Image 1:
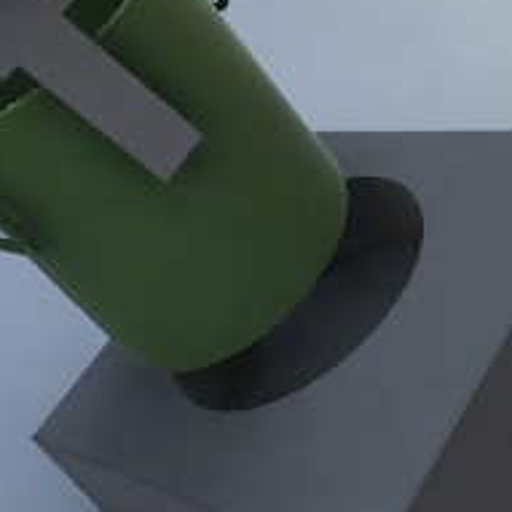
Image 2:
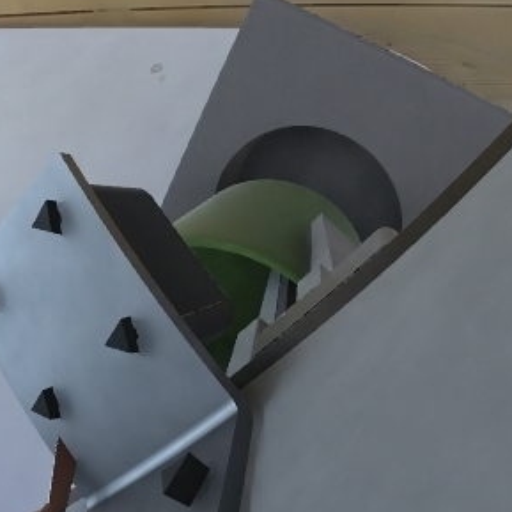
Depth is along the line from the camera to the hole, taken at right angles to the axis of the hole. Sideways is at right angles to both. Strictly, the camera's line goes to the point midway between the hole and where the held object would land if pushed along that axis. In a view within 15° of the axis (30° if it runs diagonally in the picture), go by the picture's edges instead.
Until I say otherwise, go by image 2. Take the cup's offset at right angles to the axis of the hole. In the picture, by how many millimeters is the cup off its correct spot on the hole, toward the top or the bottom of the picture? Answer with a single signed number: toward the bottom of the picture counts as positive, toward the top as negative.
+20 mm
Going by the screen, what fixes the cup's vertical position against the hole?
Bring it higher
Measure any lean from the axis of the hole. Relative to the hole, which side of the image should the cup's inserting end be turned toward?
Right
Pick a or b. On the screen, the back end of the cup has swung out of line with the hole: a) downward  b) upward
b
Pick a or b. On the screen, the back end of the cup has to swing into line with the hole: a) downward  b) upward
a
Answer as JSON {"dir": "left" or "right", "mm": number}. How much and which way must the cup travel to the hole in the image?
{"dir": "right", "mm": 12}
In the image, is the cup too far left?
Yes
